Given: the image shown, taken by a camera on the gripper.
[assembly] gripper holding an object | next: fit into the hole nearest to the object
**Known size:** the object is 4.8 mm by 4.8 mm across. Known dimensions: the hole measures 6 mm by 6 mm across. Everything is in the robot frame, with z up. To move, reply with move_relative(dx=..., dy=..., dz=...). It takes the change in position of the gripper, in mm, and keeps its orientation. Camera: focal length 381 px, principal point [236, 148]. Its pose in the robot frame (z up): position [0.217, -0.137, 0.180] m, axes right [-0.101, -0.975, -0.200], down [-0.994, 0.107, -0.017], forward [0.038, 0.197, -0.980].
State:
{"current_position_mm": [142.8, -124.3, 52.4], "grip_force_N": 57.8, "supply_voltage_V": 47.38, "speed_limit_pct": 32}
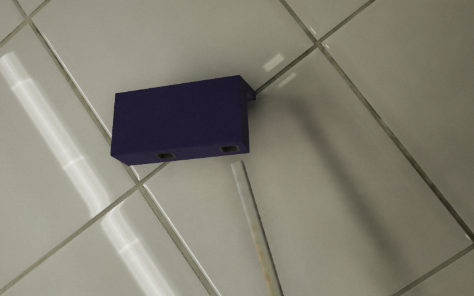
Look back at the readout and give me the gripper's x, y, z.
[142.8, -124.3, 52.4]

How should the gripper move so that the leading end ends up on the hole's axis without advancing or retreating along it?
move_relative(dx=0.7, dy=2.2, dz=2.3)

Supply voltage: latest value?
47.38 V
